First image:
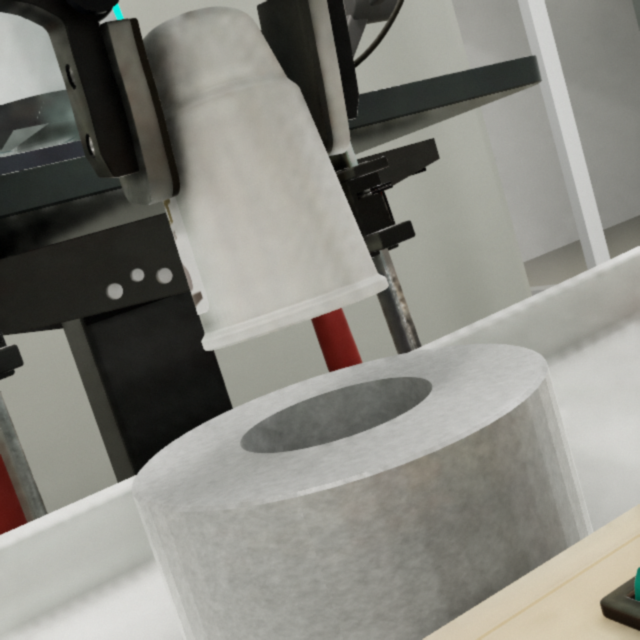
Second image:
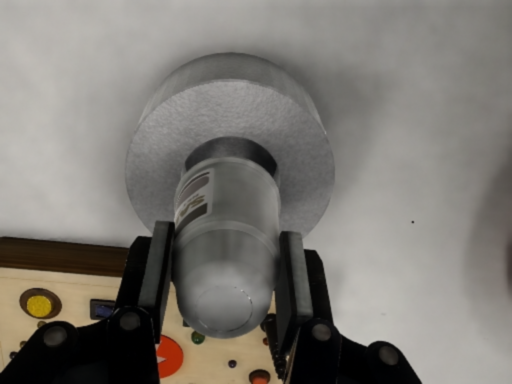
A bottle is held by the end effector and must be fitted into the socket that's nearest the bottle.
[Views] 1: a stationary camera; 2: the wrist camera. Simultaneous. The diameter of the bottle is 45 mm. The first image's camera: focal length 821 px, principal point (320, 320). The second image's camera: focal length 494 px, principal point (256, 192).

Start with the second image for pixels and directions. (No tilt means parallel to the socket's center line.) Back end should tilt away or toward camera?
away
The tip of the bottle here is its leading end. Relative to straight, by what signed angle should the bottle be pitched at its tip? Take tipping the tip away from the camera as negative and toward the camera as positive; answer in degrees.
+5°
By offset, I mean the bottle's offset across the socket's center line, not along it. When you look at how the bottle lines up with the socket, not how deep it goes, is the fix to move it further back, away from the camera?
Yes
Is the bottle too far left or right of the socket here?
left
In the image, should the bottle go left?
No
